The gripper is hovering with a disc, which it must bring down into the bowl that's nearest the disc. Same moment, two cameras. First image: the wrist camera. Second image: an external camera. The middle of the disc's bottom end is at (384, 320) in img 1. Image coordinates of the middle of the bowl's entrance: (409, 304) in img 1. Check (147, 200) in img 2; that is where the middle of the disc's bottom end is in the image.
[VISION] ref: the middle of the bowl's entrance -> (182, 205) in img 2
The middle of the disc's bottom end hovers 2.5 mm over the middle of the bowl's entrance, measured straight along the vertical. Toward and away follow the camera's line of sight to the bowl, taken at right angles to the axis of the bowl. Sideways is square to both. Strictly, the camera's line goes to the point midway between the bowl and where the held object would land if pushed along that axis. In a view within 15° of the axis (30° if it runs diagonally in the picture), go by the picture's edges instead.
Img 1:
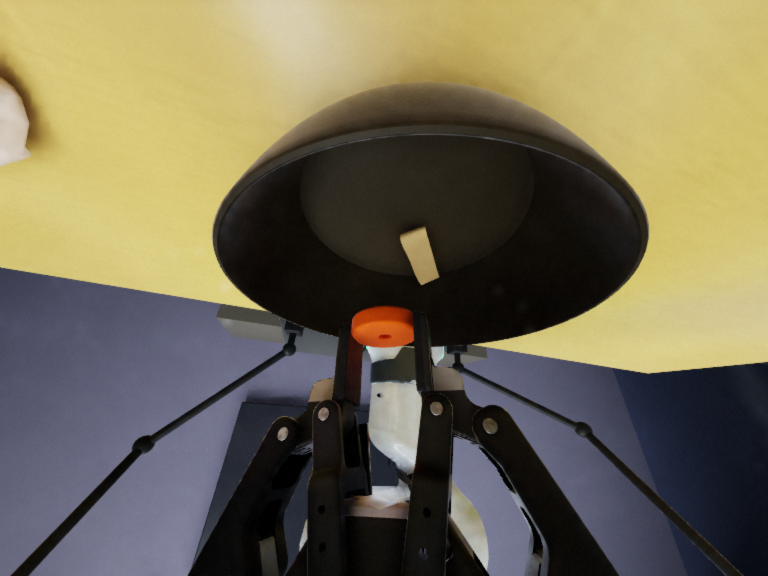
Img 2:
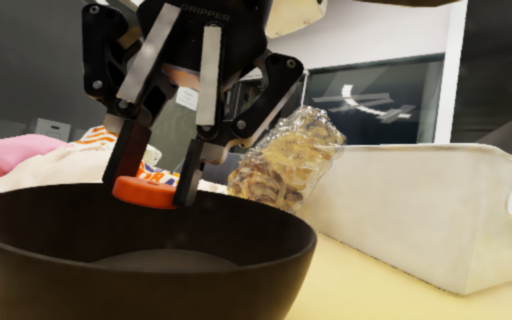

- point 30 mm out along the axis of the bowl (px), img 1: (407, 366)
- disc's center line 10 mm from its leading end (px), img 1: (385, 337)
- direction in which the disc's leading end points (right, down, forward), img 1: [-0.01, -0.84, 0.54]
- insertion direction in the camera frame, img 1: [0.06, -0.89, 0.46]
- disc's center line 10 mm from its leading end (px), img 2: (153, 183)
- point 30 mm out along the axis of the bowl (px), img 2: (190, 159)
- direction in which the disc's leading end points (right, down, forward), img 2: [-0.26, 0.96, -0.11]
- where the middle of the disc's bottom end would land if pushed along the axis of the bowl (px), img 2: (147, 205)
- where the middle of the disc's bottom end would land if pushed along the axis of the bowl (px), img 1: (385, 315)
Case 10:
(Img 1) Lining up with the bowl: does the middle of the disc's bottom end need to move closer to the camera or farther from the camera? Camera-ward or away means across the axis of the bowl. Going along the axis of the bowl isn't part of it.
closer
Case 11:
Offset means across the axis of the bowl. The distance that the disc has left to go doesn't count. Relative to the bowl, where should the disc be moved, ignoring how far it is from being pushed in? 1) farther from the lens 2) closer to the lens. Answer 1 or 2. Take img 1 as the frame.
2
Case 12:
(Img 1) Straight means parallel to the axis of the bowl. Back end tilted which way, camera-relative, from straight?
Toward the camera.
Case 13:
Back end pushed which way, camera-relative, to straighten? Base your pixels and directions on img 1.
Away from the camera.
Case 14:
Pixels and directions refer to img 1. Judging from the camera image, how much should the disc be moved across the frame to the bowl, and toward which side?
12.3 mm toward the right
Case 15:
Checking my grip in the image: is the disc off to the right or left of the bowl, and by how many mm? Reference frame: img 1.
Left, 12.3 mm
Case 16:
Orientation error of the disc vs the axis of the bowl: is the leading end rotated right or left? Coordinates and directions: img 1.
left
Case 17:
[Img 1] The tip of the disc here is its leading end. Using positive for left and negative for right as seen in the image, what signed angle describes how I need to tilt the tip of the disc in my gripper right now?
-5°
